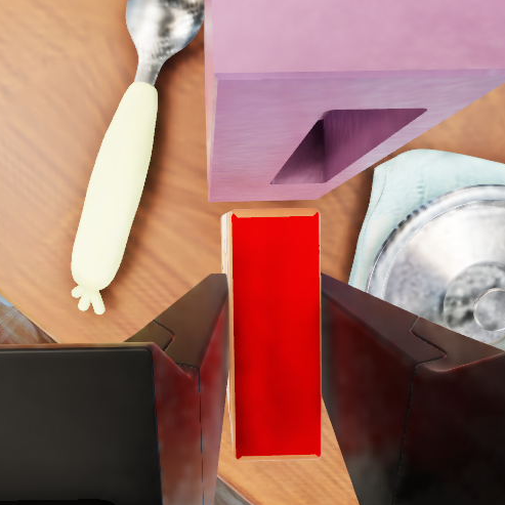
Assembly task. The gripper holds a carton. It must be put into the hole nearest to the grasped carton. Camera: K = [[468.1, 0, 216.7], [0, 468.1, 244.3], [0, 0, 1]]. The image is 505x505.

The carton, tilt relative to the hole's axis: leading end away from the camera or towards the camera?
towards

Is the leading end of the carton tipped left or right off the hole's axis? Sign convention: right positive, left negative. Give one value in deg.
1

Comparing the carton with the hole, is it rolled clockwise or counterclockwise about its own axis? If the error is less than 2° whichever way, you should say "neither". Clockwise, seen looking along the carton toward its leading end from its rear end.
neither

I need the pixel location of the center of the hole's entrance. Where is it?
(325, 157)

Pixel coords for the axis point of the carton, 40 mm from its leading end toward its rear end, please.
(258, 362)

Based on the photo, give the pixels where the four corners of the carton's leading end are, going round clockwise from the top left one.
(220, 214), (228, 209), (321, 207), (271, 213)

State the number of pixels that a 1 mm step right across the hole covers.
4.0

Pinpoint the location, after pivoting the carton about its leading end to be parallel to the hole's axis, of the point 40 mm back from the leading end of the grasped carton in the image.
(261, 366)

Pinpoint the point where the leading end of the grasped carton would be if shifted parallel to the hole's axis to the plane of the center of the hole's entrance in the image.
(255, 163)
